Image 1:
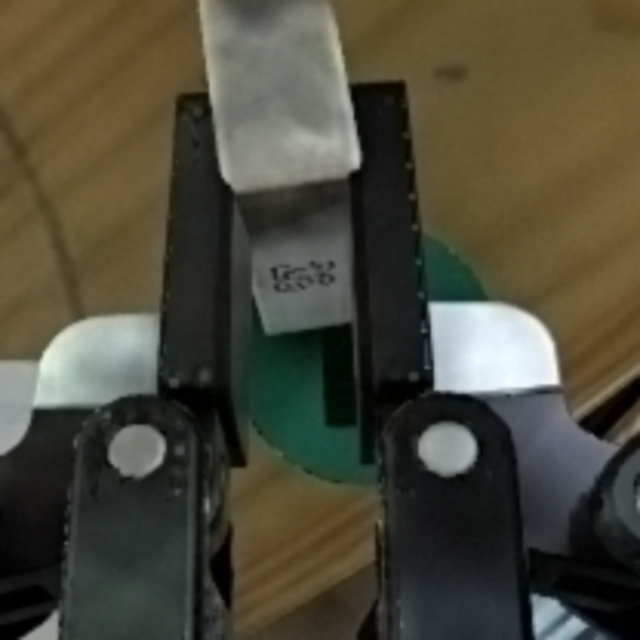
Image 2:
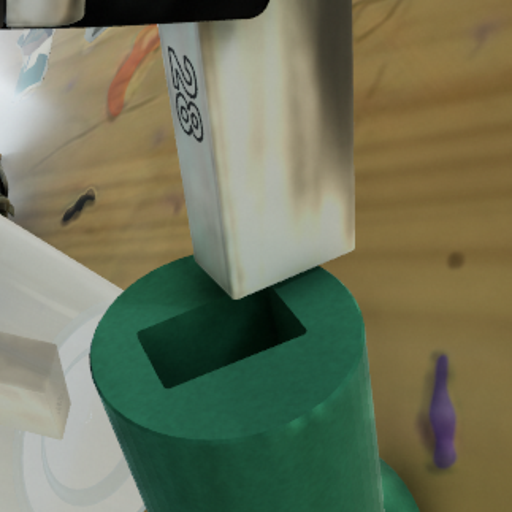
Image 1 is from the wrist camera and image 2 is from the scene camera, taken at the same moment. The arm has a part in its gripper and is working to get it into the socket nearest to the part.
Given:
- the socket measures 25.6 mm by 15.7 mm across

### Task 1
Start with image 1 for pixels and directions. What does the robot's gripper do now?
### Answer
Tilt the part's rear end 5° toward the bottom of the picture, pivoting on its leading end. Turn it 7° clockwise, as seen from its rear end. Shift the part 11.8 mm to the right and 15.9 mm toward the bottom of the picture. Then slide it straight in.
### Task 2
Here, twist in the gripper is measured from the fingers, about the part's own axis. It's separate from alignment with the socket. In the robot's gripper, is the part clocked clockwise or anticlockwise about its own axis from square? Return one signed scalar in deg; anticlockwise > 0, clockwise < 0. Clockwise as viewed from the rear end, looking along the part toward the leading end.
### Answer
7
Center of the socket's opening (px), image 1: (368, 351)
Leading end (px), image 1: (298, 261)
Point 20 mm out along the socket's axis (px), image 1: (374, 340)
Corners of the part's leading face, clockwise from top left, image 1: (247, 202), (329, 189), (351, 323), (265, 336)
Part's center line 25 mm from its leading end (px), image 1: (293, 219)
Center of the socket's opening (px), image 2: (217, 332)
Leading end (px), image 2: (272, 256)
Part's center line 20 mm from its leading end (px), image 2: (264, 163)
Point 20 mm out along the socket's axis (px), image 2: (194, 245)
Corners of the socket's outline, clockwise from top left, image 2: (134, 332), (265, 279), (309, 332), (165, 390)
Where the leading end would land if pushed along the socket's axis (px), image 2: (273, 262)
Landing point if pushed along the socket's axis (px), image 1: (298, 263)
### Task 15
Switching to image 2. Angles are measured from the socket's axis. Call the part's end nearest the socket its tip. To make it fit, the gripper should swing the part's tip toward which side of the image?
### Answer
Right
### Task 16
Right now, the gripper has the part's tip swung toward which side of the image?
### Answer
Left
